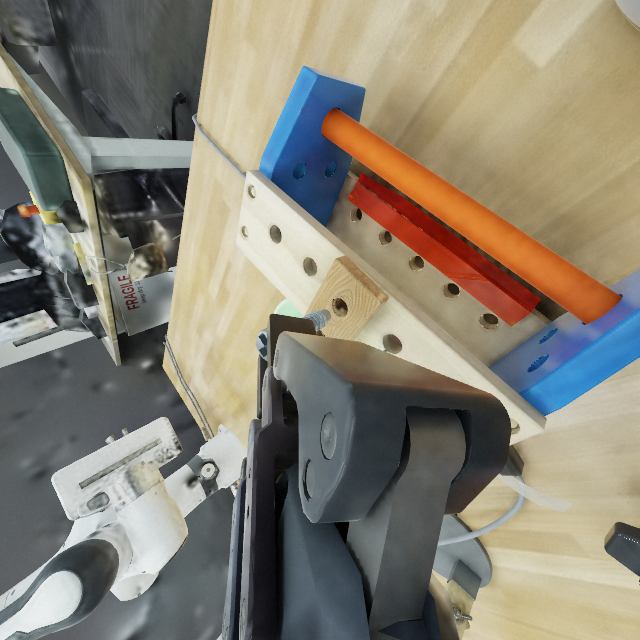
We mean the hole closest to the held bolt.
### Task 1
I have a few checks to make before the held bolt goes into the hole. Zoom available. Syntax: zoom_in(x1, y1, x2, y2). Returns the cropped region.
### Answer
zoom_in(270, 270, 370, 370)
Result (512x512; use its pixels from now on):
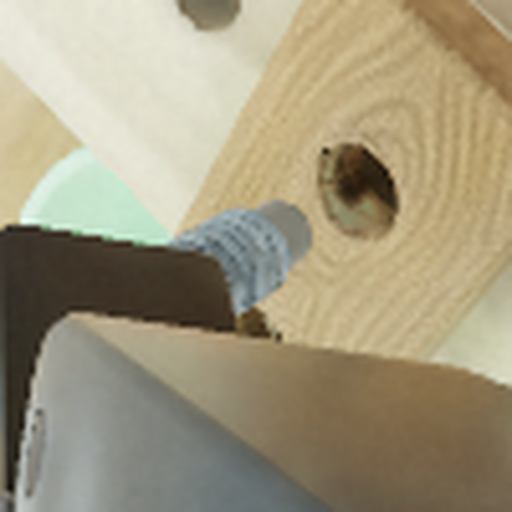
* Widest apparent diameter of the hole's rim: 102 px
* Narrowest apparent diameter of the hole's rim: 72 px
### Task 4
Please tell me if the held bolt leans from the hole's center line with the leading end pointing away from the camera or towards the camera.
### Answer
Away
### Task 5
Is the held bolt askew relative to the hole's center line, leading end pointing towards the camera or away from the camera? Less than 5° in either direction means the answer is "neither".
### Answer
Away
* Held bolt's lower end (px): (285, 231)
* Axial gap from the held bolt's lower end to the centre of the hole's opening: 15 mm
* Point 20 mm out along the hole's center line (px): (252, 248)
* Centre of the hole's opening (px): (355, 192)
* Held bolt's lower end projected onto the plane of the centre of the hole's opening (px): (363, 188)
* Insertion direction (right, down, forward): [0.66, -0.37, 0.65]
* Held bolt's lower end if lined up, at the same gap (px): (276, 235)
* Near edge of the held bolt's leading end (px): (309, 217)
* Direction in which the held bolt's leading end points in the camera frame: [0.53, -0.32, 0.78]
